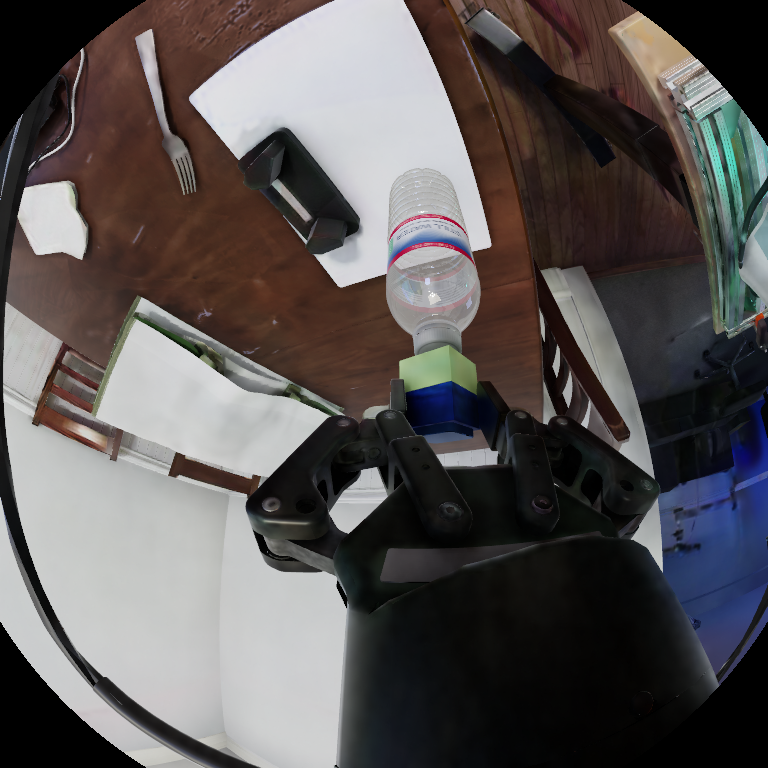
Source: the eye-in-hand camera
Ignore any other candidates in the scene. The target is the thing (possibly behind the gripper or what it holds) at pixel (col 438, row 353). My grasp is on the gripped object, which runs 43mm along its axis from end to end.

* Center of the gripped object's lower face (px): (438, 362)
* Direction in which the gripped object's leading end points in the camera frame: [0.01, -0.94, 0.34]
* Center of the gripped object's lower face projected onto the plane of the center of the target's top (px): (438, 354)
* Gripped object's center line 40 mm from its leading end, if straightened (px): (442, 429)
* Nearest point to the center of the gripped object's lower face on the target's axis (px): (438, 362)
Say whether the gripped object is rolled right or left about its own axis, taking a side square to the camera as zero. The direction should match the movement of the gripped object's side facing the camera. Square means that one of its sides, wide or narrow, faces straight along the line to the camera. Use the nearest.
Left
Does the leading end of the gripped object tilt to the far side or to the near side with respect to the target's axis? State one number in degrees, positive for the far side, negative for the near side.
-8
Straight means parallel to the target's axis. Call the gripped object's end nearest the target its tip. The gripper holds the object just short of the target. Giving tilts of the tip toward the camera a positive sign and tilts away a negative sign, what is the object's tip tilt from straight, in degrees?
+8°
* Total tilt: 8 deg
